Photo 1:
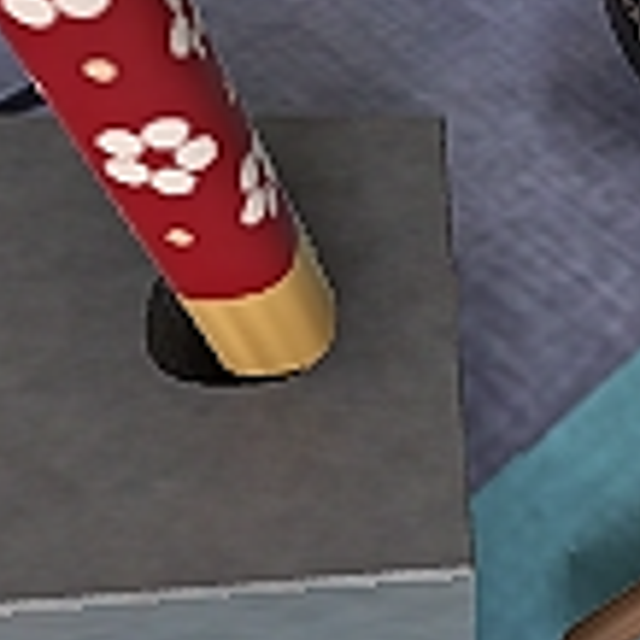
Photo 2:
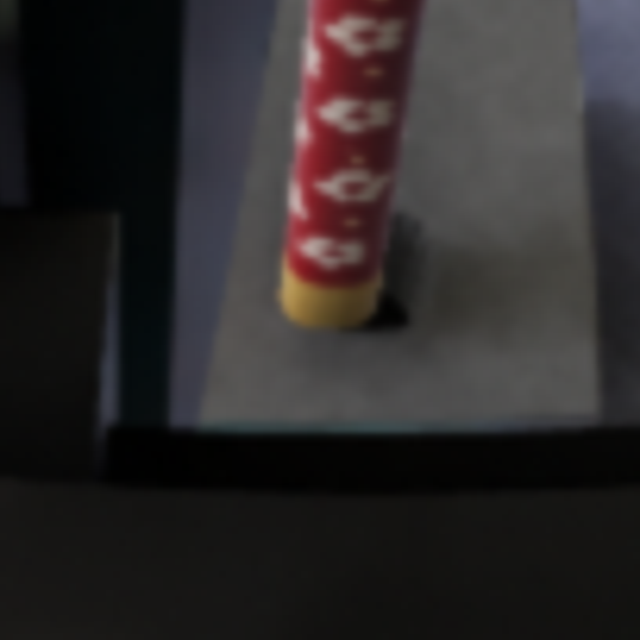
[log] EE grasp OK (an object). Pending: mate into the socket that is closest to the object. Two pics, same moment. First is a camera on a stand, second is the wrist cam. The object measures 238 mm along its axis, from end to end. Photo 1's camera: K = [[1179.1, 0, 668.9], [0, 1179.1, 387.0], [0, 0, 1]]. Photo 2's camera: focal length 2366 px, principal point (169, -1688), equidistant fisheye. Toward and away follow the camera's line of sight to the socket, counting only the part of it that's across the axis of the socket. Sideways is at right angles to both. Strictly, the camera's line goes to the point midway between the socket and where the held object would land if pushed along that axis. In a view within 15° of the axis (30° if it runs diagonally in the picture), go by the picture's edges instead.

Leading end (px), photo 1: (282, 334)
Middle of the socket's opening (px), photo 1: (239, 312)
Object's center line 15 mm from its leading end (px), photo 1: (194, 179)
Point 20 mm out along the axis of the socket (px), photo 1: (180, 87)
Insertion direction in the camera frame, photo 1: [-0.15, 0.54, 0.83]
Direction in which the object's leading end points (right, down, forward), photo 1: [0.04, 0.52, 0.85]
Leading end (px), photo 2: (328, 296)
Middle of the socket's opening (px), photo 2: (364, 269)
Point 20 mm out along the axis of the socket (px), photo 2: (382, 197)
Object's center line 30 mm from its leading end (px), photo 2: (352, 120)
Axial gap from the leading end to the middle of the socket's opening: 0.14 cm
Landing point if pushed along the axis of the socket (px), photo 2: (327, 300)
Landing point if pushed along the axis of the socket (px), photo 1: (285, 346)
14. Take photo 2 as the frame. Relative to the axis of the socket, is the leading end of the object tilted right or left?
Right
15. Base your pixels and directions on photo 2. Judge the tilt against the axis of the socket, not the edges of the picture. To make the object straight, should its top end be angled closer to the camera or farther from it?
It should be angled closer to the camera.
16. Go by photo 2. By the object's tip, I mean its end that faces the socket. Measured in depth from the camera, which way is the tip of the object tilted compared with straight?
Toward the camera
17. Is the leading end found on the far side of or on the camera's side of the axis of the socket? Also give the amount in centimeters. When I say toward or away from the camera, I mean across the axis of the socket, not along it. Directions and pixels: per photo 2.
Camera's side, 0.35 cm
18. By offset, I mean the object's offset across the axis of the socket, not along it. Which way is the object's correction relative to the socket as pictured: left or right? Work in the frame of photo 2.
Right
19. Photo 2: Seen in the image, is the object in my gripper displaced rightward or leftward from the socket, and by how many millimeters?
Leftward, 2.3 mm
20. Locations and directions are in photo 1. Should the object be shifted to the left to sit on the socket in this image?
Yes
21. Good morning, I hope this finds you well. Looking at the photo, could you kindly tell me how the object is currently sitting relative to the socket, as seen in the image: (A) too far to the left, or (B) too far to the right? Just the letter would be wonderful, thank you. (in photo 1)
B
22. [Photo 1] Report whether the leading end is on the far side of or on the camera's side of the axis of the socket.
Camera's side
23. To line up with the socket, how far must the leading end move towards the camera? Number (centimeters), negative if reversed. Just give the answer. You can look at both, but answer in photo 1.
-0.35
